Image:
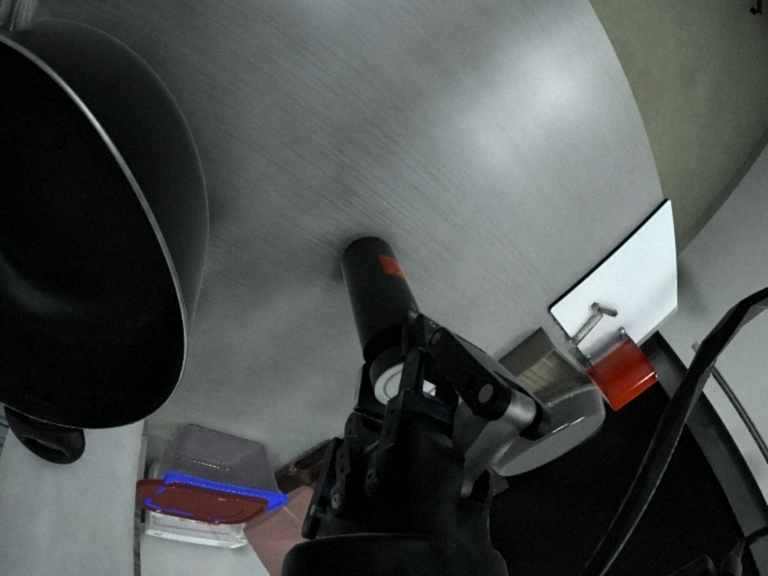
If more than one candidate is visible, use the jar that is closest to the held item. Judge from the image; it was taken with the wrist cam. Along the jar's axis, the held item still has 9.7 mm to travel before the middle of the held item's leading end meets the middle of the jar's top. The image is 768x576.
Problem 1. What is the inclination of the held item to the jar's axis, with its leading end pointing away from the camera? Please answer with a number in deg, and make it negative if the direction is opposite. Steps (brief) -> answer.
Leading end at (405, 367)
10 mm back along its center line: (410, 380)
If it were straight, that would be at (410, 381)
The difference has a component of 0.7 px nearer to the camera
At about 0.94 px/mm, that's 0.7 / 0.94 = 0.7 mm
Its rear end leans asin(0.7 / 10) = 4° that way, so its leading end points further from the camera
Answer: 4

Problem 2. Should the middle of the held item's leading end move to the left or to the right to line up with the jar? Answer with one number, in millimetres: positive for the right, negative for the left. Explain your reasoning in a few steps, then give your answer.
Leading end at (405, 367), jar at (398, 348)
Gap along the axis ≈ 9.7 mm
Pushed straight on, it lands at (401, 354)
Its miss has a component of 1.0 px to the right
Scale that way ≈ 1.75 px/mm
Offset = 1.0 / 1.75 = 0.6 mm
Answer: -0.6

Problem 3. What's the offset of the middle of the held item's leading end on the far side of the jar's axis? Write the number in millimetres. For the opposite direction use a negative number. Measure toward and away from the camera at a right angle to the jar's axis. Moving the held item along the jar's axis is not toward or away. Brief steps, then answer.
Leading end at (405, 367), jar at (398, 348)
Gap along the axis ≈ 9.7 mm
Pushed straight on, it lands at (401, 354)
Its miss has a component of 6.0 px further from the camera
Scale that way ≈ 1.03 px/mm
Offset = 6.0 / 1.03 = 5.8 mm
Answer: 5.8
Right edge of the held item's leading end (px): (439, 355)
